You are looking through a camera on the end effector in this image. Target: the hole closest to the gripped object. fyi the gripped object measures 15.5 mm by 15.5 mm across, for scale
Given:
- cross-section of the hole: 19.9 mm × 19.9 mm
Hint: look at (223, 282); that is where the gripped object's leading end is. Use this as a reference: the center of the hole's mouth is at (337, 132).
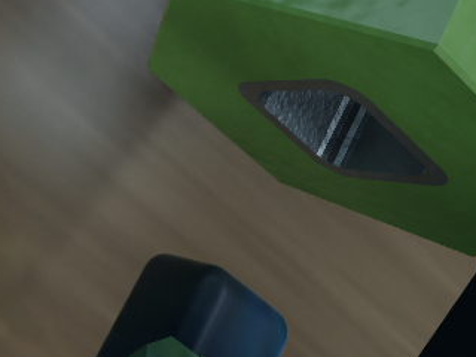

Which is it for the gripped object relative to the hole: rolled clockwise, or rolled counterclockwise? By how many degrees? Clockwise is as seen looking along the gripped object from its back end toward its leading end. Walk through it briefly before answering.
Across its leading end, its midline runs from (184, 251) to (261, 311)
Matched to the hole, that would run from (184, 250) to (262, 311)
So it's rolled about 1° clockwise
=> clockwise, 1°
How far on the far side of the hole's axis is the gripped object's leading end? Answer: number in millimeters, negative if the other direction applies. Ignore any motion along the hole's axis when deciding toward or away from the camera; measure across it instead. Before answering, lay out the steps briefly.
Leading end at (223, 282), hole at (337, 132)
Gap along the axis ≈ 26.9 mm
Pushed straight in, it lands at (313, 106)
Its miss has a component of 12.5 px closer to the camera
Scale that way ≈ 2.76 px/mm
Offset = 12.5 / 2.76 = 4.5 mm
=> -4.5
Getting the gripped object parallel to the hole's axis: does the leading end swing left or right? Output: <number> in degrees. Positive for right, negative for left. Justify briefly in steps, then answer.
Leading end at (223, 282)
10 mm back along its center line: (186, 356)
If it were straight, that would be at (186, 356)
The difference has a component of 0.9 px right
At about 8.56 px/mm, that's 0.9 / 8.56 = 0.1 mm
Its back end leans asin(0.1 / 10) = 1° that way, so its leading end points left
=> 1
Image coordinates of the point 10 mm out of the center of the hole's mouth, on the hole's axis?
(307, 193)
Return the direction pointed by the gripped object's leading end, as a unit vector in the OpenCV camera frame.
[0.50, -0.77, 0.40]
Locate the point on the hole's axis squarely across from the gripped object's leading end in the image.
(252, 306)
